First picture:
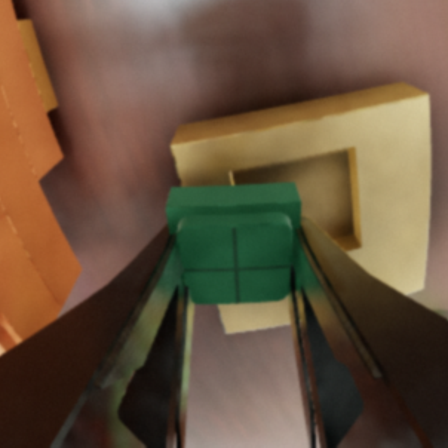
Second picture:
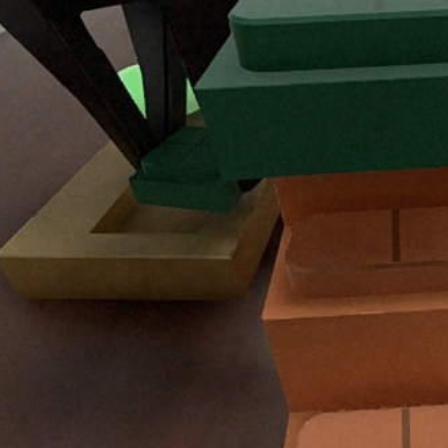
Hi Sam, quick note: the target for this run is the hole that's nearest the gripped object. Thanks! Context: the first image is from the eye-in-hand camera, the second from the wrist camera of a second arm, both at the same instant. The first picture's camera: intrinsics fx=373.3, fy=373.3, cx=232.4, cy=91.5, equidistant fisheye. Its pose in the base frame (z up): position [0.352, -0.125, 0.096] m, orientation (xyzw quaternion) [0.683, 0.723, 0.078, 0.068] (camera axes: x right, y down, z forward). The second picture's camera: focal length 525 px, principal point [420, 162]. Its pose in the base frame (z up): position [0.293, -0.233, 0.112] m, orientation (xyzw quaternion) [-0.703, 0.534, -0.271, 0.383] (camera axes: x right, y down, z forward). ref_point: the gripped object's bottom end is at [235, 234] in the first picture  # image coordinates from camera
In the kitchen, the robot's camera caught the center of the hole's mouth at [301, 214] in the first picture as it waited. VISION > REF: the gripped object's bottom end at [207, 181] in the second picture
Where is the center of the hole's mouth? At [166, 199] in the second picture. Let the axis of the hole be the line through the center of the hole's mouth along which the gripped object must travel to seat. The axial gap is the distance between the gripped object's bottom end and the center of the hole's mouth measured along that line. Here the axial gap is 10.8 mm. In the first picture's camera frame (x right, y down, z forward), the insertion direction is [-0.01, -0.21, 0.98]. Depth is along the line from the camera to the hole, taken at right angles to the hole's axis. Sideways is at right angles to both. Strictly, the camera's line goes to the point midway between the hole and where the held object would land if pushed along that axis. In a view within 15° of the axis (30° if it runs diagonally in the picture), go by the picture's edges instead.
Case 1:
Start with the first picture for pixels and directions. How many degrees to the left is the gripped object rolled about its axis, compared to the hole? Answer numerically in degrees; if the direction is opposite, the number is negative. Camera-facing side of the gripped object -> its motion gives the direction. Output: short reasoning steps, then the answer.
Across its leading end, its midline runs from [177, 235] to [293, 231]
Matched to the hole, that would run from [179, 242] to [293, 224]
So it's rolled about 8° to the right
So: -8
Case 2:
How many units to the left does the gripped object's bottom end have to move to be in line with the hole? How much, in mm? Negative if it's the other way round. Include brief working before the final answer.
Leading end at [235, 234], hole at [301, 214]
Gap along the axis ≈ 10.8 mm
Pushed straight in, it lands at [234, 214]
Its miss has a component of 65.3 px to the left
Scale that way ≈ 3.39 px/mm
Offset = 65.3 / 3.39 = 19.3 mm
So: -19.3
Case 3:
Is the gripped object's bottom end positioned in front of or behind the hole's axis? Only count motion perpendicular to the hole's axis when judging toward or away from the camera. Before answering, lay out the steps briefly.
The first picture: leading end at [235, 234], hole at [301, 214]
The second picture: leading end at [207, 181], hole at [166, 199]
Let g be the gap along the axis, d the offset away from the first picture's camera, and s the offset to the right in the first picture
s ≈ -19.3 mm
In the first picture it looks -0.3 mm out along the axis: 0.54 g + 0.83 d + 0.13 s = -0.3
In the second picture it looks 1.3 mm out along the axis: 0.84 g + 0.45 d + 0.31 s = 1.3
Solving: g = 11.1 mm, d = -4.6 mm
So: In front
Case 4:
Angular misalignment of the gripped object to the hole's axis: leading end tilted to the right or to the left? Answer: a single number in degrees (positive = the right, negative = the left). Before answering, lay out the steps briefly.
Leading end at [235, 234]
10 mm back along its center line: [236, 258]
If it were straight, that would be at [235, 256]
The difference has a component of 0.4 px to the left
At about 4.06 px/mm, that's 0.4 / 4.06 = 0.1 mm
Its back end leans asin(0.1 / 10) = 1° that way, so its leading end points to the right
So: 1
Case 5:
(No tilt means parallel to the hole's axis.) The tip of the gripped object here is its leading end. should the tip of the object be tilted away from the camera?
yes
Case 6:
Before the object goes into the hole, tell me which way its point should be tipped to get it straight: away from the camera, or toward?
Away
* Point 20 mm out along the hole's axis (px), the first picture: [314, 253]
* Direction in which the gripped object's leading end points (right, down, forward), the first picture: [-0.01, -0.27, 0.96]
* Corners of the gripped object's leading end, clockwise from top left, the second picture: [136, 203], [191, 155], [271, 162], [227, 213]
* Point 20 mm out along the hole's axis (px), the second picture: [149, 152]
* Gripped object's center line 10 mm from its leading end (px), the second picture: [201, 156]
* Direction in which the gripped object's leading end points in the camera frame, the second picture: [0.02, 0.86, 0.51]
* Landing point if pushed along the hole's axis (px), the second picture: [215, 206]
